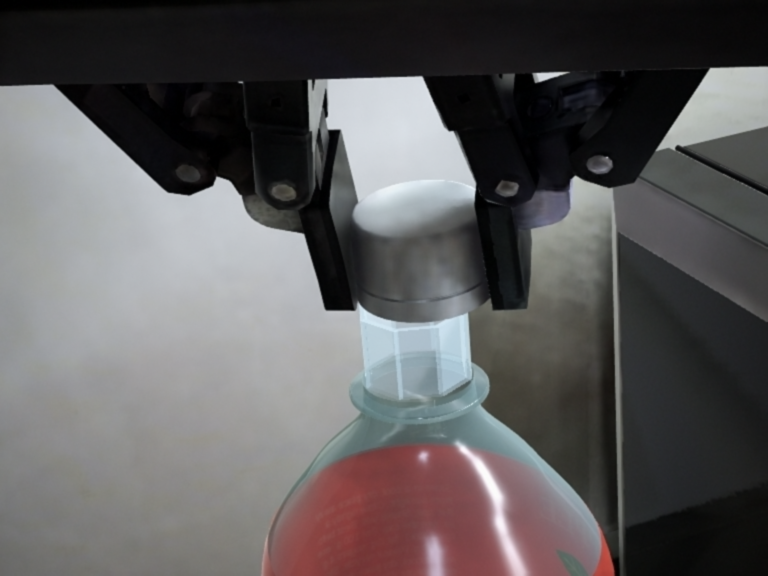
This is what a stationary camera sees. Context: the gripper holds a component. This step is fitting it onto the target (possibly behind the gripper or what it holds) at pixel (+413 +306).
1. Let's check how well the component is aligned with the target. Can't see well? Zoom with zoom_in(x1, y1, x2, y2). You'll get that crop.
zoom_in(320, 160, 610, 450)
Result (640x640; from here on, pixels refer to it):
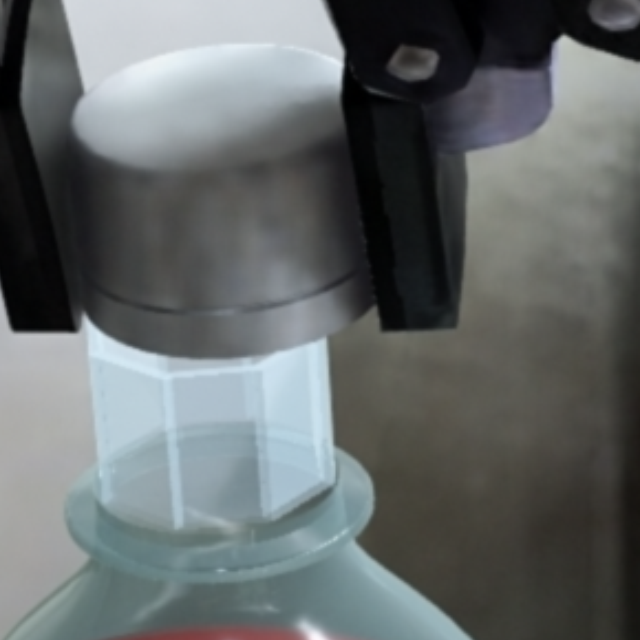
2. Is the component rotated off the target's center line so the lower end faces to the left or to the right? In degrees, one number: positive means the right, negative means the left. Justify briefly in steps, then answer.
Lower end at (235, 284)
20 mm back along its center line: (216, 105)
If it were straight, that would be at (222, 98)
The difference has a component of 6.9 px to the left
At about 10.22 px/mm, that's 6.9 / 10.22 = 0.7 mm
Its tail end leans asin(0.7 / 20) = 2° that way, so its lower end points to the right
=> 2
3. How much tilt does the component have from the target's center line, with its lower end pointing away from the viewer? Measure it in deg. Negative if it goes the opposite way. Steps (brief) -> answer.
Lower end at (235, 284)
20 mm back along its center line: (216, 105)
If it were straight, that would be at (222, 98)
The difference has a component of 5.2 px toward the viewer
At about 3.72 px/mm, that's 5.2 / 3.72 = 1.4 mm
Its tail end leans asin(1.4 / 20) = 4° that way, so its lower end points away from the viewer
=> 4
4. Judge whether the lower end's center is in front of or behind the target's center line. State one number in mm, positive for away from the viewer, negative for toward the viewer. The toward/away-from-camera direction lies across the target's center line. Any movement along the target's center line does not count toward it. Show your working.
Lower end at (235, 284), target at (205, 323)
Gap along the axis ≈ 5.8 mm
Pushed straight on, it lands at (239, 336)
Its miss has a component of 15.7 px toward the viewer
Scale that way ≈ 4.17 px/mm
Offset = 15.7 / 4.17 = 3.8 mm
=> -3.8
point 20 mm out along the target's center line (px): (192, 141)
